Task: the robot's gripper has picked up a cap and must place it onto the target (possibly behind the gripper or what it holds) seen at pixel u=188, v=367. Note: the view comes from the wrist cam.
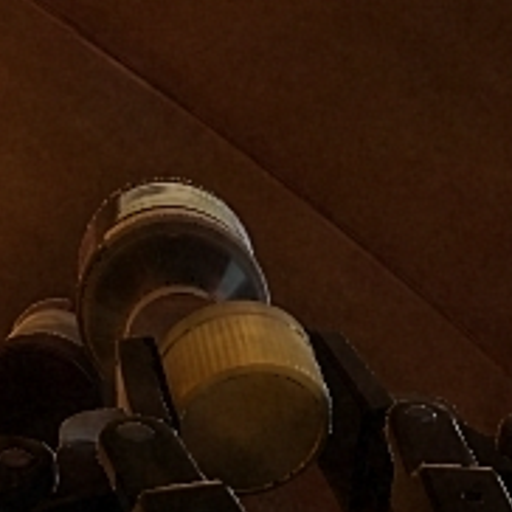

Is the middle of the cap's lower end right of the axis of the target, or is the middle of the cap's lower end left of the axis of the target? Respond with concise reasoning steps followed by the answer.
Leading end at [232, 371], target at [188, 367]
Gap along the axis ≈ 13.1 mm
Pushed straight on, it lands at [225, 356]
Its miss has a component of 36.8 px right
Scale that way ≈ 4.63 px/mm
Offset = 36.8 / 4.63 = 7.9 mm
Final answer: Right
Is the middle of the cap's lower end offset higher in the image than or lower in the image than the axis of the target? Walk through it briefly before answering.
Leading end at [232, 371], target at [188, 367]
Gap along the axis ≈ 13.1 mm
Pushed straight on, it lands at [225, 356]
Its miss has a component of 11.5 px up in the image
Scale that way ≈ 4.53 px/mm
Offset = 11.5 / 4.53 = 2.5 mm
Final answer: Higher
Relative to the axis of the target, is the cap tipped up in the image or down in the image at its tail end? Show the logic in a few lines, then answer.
Leading end at [232, 371]
20 mm back along its center line: [249, 437]
If it were straight, that would be at [244, 400]
The difference has a component of 39.3 px down in the image
At about 5.34 px/mm, that's 39.3 / 5.34 = 7.4 mm
Its tail end leans asin(7.4 / 20) = 22° that way, so its leading end points up in the image
Final answer: Down
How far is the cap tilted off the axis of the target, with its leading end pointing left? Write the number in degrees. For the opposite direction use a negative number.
4
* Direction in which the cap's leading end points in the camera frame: [-0.01, -0.58, 0.81]
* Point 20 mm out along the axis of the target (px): [194, 393]
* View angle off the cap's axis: 38°
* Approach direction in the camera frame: [0.07, -0.24, 0.97]
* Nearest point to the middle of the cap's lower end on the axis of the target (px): [192, 383]
